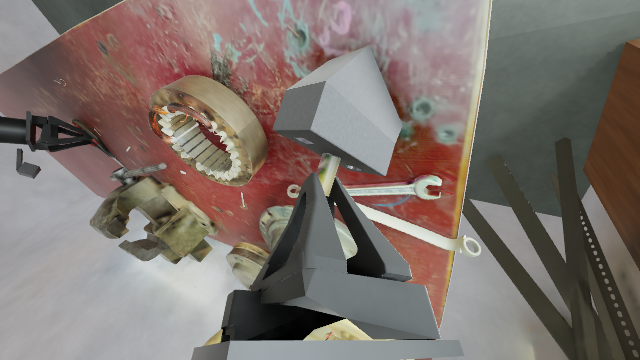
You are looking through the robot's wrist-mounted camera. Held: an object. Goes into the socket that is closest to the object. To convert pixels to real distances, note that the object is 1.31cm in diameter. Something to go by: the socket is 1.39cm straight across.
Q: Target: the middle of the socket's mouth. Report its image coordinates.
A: (331, 156)
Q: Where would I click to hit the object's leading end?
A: (331, 156)
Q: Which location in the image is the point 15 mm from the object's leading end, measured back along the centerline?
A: (324, 177)
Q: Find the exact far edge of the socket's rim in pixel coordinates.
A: (331, 157)
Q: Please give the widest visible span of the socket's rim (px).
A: 19
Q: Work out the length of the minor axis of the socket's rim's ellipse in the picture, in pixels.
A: 4
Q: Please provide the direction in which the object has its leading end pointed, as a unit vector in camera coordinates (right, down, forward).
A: [0.30, -0.95, 0.06]
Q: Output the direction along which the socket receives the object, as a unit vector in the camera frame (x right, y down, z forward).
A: [0.30, -0.95, 0.08]
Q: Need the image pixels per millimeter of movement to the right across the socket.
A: 1.4
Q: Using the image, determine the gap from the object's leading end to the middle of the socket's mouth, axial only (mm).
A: 2.2
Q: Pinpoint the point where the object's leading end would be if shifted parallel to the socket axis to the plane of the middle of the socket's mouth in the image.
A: (332, 153)
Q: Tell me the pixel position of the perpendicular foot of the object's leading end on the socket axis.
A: (330, 159)
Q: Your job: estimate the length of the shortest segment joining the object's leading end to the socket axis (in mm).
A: 7.8
